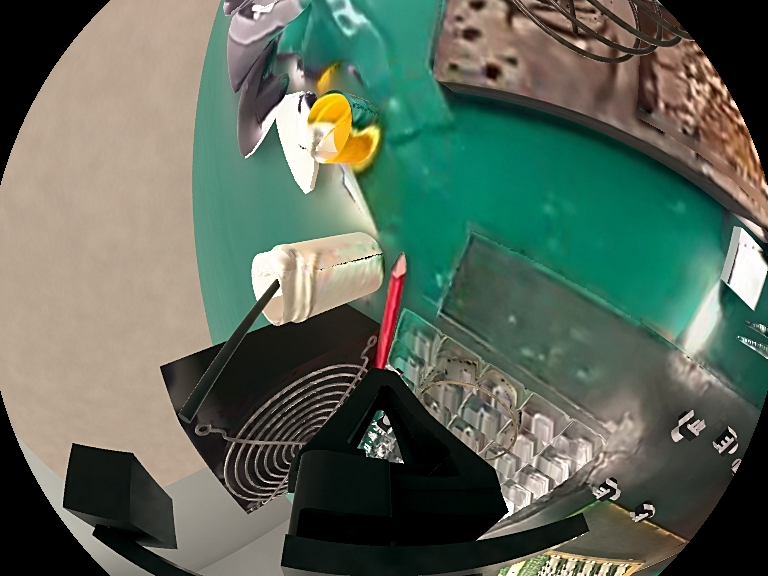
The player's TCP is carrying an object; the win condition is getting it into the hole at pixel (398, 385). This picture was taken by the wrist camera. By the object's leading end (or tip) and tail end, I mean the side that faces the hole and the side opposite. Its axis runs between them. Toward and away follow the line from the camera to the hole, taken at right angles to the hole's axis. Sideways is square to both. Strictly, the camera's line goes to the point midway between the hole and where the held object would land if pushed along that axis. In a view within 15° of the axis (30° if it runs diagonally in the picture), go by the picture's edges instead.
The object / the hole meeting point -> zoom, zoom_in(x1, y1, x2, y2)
zoom_in(350, 330, 470, 450)
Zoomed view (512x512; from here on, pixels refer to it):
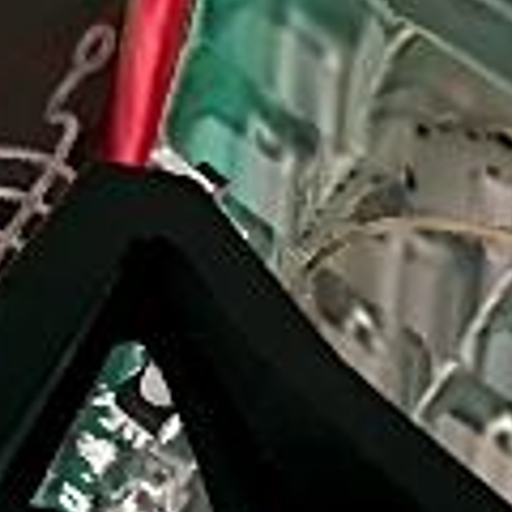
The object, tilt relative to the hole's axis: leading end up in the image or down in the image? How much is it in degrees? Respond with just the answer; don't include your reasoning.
down, 3°
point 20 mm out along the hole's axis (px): (111, 311)
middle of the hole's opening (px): (208, 235)
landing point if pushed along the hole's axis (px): (222, 183)
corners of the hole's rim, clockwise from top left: (160, 141), (294, 244), (255, 324), (132, 226)
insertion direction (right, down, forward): [0.65, -0.25, 0.72]
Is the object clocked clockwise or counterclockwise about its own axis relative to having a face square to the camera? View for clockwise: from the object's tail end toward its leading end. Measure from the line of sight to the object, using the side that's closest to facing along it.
counterclockwise
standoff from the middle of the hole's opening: 3.8 mm
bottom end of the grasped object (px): (204, 197)
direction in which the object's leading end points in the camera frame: [0.62, -0.13, 0.77]
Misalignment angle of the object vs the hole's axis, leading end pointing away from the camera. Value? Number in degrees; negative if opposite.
+7
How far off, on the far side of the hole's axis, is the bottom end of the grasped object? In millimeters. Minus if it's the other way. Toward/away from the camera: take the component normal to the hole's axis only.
-9.2
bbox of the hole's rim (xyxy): [132, 141, 294, 324]
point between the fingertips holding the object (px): (141, 207)
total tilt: 8°
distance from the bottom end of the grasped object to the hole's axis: 10.2 mm
